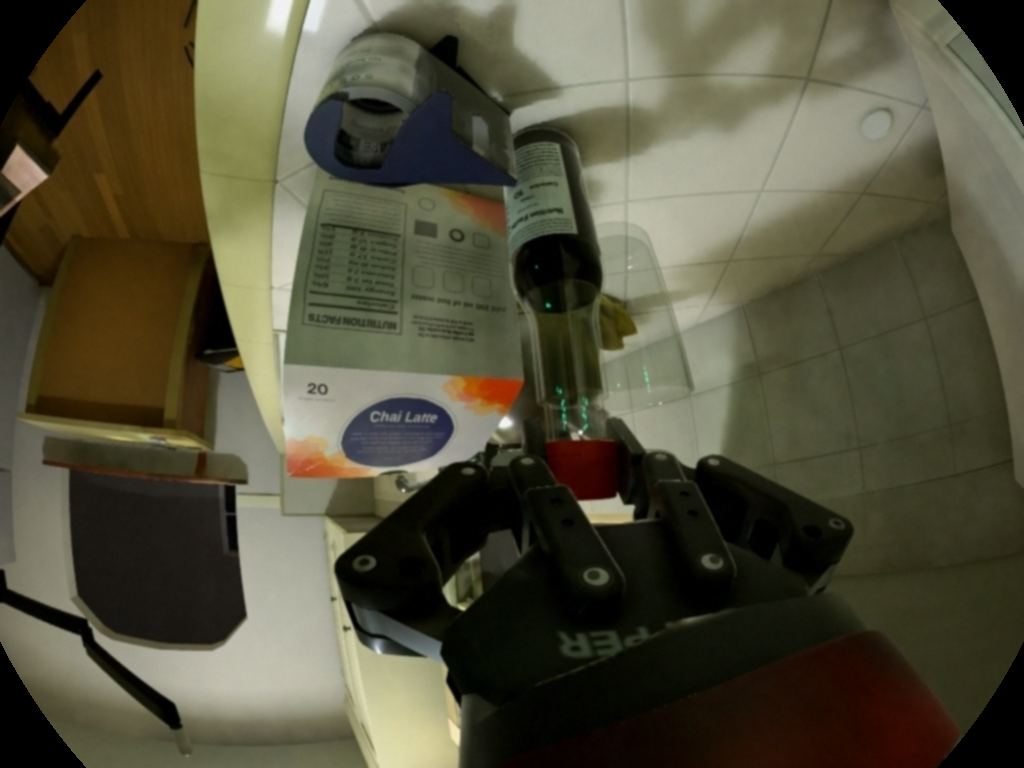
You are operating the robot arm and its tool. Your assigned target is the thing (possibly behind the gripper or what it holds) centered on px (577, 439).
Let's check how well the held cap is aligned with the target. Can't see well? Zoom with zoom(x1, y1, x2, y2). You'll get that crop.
zoom(500, 390, 630, 520)
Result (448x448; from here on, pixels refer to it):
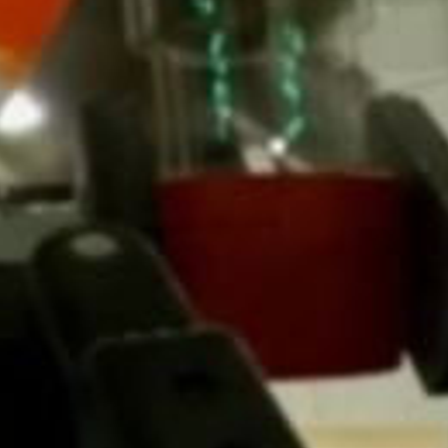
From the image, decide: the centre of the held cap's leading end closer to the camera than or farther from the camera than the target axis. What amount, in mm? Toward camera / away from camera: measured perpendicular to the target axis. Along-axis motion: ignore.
Can't tell exactly from this view: somewhere between 21.0 mm closer and 1.0 mm closer. I'd look again from closer, or from another side.
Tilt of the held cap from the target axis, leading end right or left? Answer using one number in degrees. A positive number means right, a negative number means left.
4
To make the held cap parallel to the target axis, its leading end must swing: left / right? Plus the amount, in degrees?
4° left
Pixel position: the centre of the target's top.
[265, 169]
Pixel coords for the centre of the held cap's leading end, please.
[266, 183]
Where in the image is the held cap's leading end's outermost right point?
[400, 178]
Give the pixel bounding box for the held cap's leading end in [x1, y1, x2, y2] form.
[132, 170, 400, 194]
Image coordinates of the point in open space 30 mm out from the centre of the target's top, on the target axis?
[286, 409]
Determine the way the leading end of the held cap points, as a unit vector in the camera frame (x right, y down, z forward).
[0.00, -0.97, 0.23]
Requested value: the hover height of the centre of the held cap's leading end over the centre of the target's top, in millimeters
2.6
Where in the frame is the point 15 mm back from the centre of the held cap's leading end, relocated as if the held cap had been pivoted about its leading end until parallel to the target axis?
[277, 310]
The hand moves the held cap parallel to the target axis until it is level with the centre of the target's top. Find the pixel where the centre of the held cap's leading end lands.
[264, 162]
